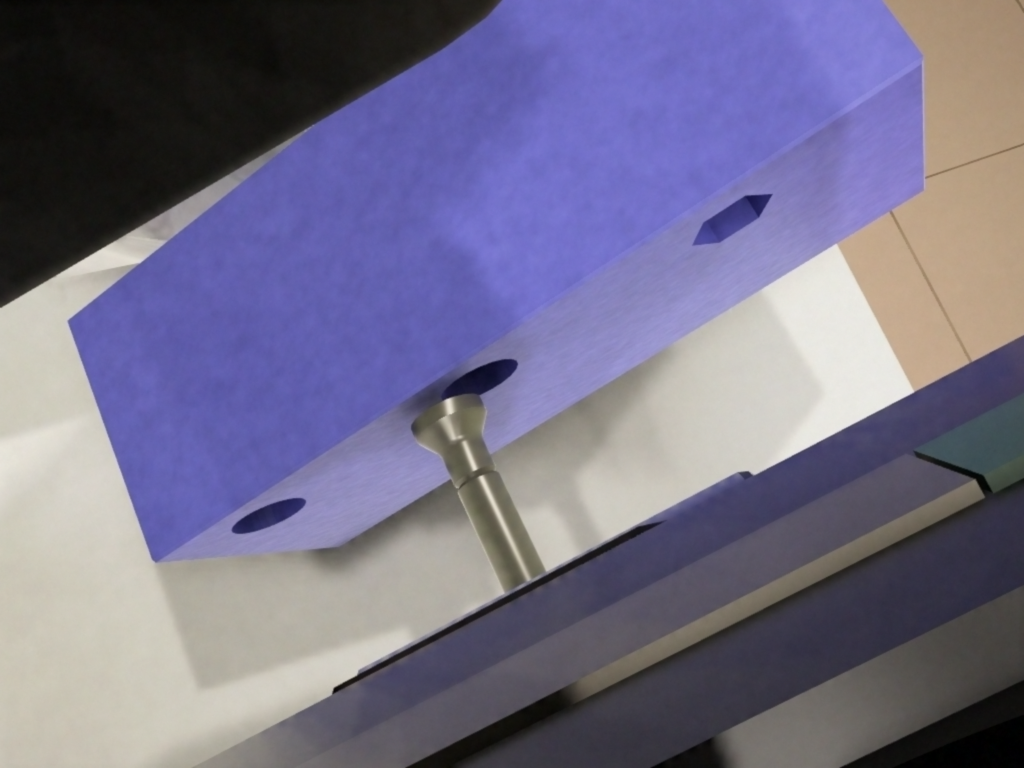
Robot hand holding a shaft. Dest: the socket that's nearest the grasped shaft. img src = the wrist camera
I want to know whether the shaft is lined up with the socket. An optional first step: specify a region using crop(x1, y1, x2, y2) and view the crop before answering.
crop(290, 320, 620, 650)
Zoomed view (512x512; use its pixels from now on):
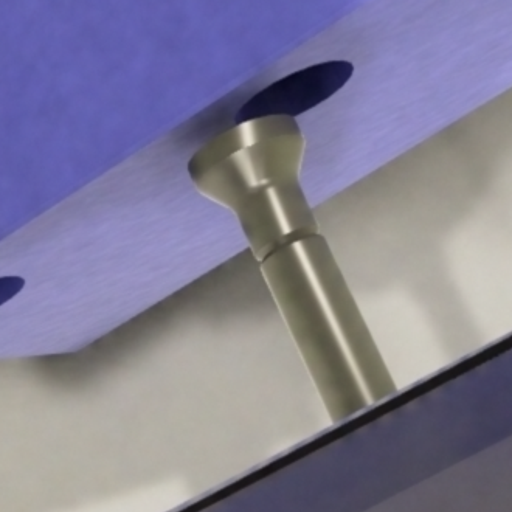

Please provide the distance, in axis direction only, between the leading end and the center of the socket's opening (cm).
0.2 cm

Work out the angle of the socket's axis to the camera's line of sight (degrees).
72 degrees

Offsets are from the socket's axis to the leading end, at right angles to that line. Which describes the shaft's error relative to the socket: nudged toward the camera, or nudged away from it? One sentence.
It's nudged toward the camera.

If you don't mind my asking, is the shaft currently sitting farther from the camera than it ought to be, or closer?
closer

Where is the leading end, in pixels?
x=239, y=140

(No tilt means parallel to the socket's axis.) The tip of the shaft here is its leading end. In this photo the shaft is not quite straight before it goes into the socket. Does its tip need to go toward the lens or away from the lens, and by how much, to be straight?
Toward the lens, 2°

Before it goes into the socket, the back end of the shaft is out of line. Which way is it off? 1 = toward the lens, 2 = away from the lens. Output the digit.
1

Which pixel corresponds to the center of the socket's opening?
x=294, y=95

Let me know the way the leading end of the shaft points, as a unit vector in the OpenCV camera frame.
[-0.43, -0.85, 0.32]

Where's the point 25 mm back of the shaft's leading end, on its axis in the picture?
x=364, y=406

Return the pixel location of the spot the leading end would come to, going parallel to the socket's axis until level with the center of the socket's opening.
x=231, y=122

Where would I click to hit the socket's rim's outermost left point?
x=234, y=124
